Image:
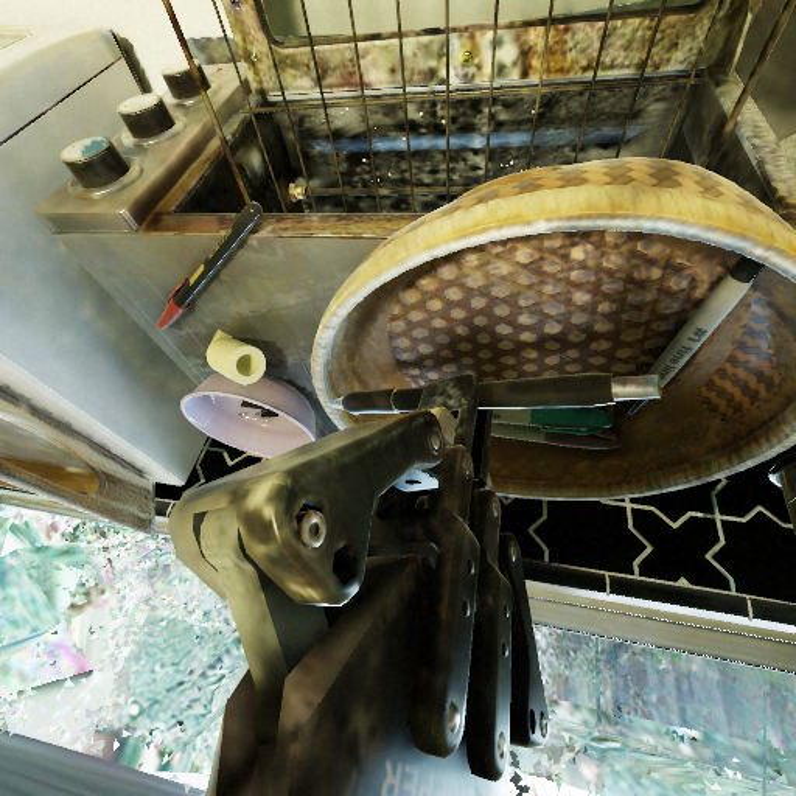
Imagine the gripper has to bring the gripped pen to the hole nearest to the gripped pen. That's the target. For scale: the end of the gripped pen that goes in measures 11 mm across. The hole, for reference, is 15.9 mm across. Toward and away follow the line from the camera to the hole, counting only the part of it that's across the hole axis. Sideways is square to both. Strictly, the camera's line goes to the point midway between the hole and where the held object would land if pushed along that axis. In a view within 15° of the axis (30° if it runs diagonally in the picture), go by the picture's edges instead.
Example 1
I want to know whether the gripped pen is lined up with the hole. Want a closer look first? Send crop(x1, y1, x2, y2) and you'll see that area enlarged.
crop(170, 280, 410, 520)
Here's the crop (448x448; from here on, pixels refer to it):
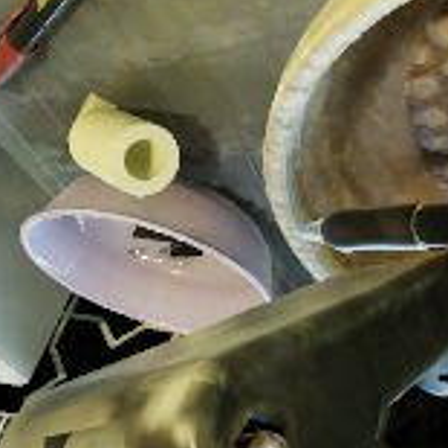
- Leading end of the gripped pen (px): [297, 232]
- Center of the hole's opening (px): [145, 160]
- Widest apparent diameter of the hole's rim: 43 px
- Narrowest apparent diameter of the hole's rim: 41 px
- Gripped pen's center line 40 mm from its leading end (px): [402, 226]
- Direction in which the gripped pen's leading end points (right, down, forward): [-0.76, 0.04, 0.65]
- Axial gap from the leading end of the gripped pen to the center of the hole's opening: 99.9 mm
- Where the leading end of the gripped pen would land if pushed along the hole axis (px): [144, 160]
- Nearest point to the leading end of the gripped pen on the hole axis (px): [297, 231]
